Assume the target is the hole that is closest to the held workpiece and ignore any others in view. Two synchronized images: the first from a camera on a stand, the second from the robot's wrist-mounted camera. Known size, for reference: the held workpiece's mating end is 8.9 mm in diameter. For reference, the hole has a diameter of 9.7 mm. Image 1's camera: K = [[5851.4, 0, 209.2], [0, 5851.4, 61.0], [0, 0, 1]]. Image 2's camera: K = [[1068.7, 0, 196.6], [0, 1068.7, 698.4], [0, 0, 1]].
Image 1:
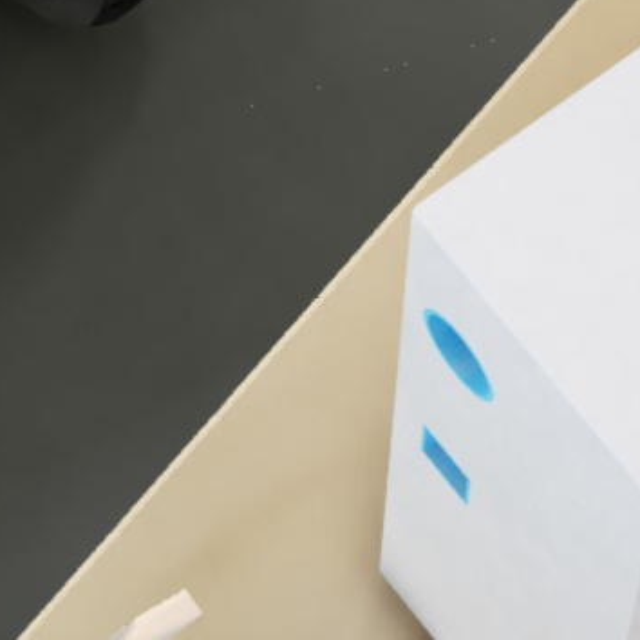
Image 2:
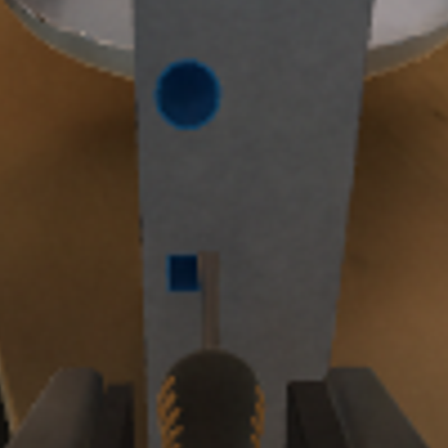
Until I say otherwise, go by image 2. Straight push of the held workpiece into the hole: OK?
Not yet. Swing the held workpiece's rear end 7° further from the camera, pivoting on its leading end. Shift the held workpiece 2.1 mm to the left and 8.2 mm nearer to the camera. Then push it straight in.
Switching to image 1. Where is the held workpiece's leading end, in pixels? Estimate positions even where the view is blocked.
[193, 602]
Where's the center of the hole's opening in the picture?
[458, 355]
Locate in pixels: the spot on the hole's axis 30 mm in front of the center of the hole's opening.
[211, 531]
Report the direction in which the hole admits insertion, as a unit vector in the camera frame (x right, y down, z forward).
[0.80, -0.55, 0.24]
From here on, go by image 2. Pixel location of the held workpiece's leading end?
[208, 253]
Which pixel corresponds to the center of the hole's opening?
[187, 95]
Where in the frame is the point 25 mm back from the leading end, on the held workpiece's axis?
[210, 332]
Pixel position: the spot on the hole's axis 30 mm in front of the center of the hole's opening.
[191, 187]
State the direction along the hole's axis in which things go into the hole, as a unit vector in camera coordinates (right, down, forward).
[-0.02, -0.79, 0.61]
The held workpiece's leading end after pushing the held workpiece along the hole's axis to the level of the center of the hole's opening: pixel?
[203, 145]
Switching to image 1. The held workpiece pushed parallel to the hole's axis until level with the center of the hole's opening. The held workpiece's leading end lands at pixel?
[470, 404]
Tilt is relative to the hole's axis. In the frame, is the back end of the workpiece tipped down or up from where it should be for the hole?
up
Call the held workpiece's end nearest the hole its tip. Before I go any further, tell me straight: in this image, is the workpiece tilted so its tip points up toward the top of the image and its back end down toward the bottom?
No
